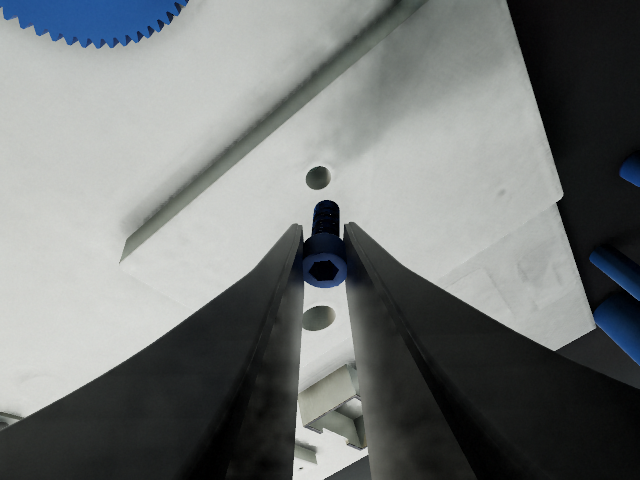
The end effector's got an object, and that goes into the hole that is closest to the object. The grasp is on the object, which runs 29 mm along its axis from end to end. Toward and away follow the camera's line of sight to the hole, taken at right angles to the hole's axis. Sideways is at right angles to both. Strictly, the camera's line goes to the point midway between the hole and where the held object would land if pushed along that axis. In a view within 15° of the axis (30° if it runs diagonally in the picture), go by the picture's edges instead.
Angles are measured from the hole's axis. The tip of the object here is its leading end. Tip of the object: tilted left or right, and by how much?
Right by 14°
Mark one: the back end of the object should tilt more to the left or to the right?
right
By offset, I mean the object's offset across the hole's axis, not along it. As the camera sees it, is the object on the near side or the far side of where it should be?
the far side
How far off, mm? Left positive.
2 mm
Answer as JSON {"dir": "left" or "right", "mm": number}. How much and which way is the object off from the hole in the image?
{"dir": "left", "mm": 2}
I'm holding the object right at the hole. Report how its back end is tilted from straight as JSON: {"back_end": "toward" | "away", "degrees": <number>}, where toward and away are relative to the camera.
{"back_end": "toward", "degrees": 6}
